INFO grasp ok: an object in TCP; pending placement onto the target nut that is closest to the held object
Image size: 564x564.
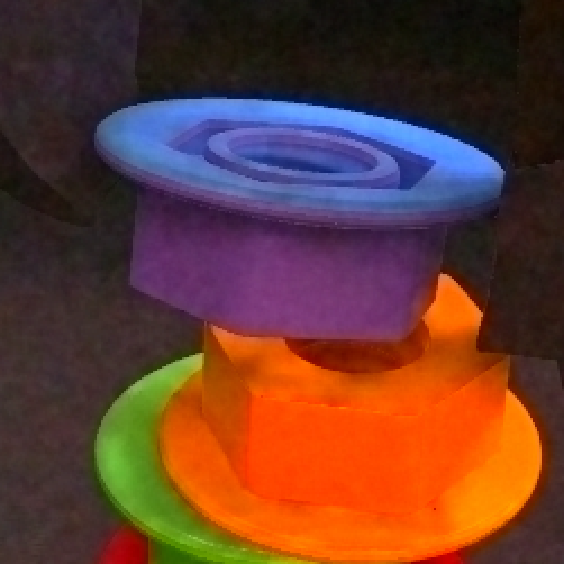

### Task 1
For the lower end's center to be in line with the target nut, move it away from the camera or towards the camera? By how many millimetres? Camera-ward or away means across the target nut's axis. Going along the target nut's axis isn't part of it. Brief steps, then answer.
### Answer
Lower end at (285, 291), target nut at (356, 330)
Gap along the axis ≈ 4.4 mm
Pushed straight on, it lands at (283, 335)
Its miss has a component of 8.8 px towards the camera
Scale that way ≈ 6.1 px/mm
Offset = 8.8 / 6.1 = 1.4 mm
Answer: 1.4 mm away
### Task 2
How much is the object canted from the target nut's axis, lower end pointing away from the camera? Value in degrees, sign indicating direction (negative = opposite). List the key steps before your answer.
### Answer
Lower end at (285, 291)
10 mm back along its center line: (299, 178)
If it were straight, that would be at (289, 187)
The difference has a component of 12.8 px away from the camera
At about 5.61 px/mm, that's 12.8 / 5.61 = 2.3 mm
Its top leans asin(2.3 / 10) = 13° that way, so its lower end points towards the camera
Answer: -13
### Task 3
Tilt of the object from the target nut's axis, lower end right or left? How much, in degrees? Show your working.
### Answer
Lower end at (285, 291)
10 mm back along its center line: (299, 178)
If it were straight, that would be at (289, 187)
The difference has a component of 9.4 px right
At about 12.04 px/mm, that's 9.4 / 12.04 = 0.8 mm
Its top leans asin(0.8 / 10) = 5° that way, so its lower end points left
Answer: 5° left
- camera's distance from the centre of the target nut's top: 17.6 cm
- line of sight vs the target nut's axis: 58°
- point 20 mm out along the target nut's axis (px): (369, 122)
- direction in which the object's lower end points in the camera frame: [-0.12, 0.94, 0.32]
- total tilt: 14°
